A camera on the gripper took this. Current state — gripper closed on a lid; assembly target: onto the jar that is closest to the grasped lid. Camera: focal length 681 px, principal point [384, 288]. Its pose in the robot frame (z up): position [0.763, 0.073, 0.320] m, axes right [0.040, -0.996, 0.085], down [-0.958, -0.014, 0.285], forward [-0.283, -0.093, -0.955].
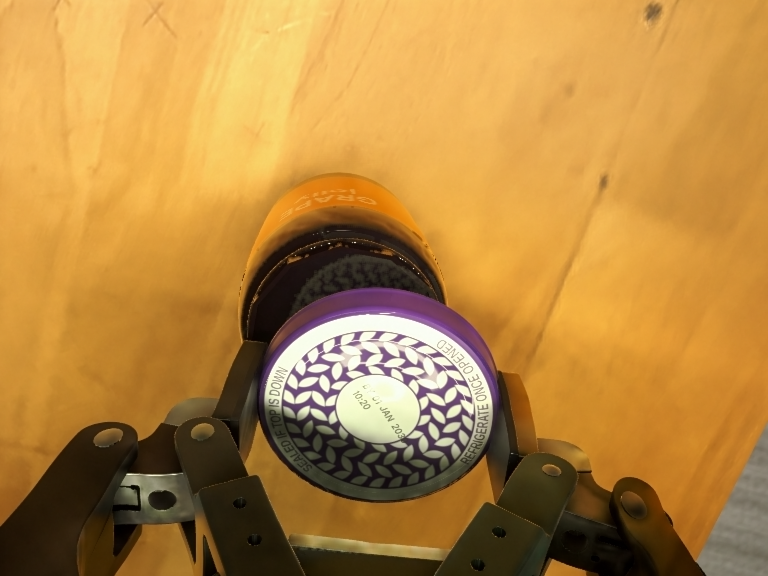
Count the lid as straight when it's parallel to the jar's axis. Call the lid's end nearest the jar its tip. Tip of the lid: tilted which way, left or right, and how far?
8.3° to the right
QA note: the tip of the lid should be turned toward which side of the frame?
Left
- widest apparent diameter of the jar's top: 200 px
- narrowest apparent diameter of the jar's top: 184 px
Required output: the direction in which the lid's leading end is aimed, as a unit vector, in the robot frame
[0.20, -0.11, -0.97]
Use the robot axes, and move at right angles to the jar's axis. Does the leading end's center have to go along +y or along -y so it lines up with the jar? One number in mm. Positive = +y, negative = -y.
8.8
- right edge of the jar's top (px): [445, 330]
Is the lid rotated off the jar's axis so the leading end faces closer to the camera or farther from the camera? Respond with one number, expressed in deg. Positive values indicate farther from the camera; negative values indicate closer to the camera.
-10.2
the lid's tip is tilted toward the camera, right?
yes
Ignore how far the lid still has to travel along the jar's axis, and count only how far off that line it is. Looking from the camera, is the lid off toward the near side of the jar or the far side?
Far side
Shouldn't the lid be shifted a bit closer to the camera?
Yes
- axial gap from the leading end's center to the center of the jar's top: 15.9 mm
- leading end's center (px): [379, 391]
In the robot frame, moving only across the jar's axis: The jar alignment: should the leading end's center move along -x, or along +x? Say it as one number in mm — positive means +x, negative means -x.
8.0
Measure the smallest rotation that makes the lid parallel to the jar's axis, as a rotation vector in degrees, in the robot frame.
[7, 11, 0]
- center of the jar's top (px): [346, 344]
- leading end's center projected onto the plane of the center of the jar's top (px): [375, 369]
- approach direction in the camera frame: [-0.08, -0.29, 0.95]
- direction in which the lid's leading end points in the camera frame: [0.04, -0.46, 0.89]
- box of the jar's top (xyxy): [246, 248, 445, 433]
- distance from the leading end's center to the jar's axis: 11.9 mm
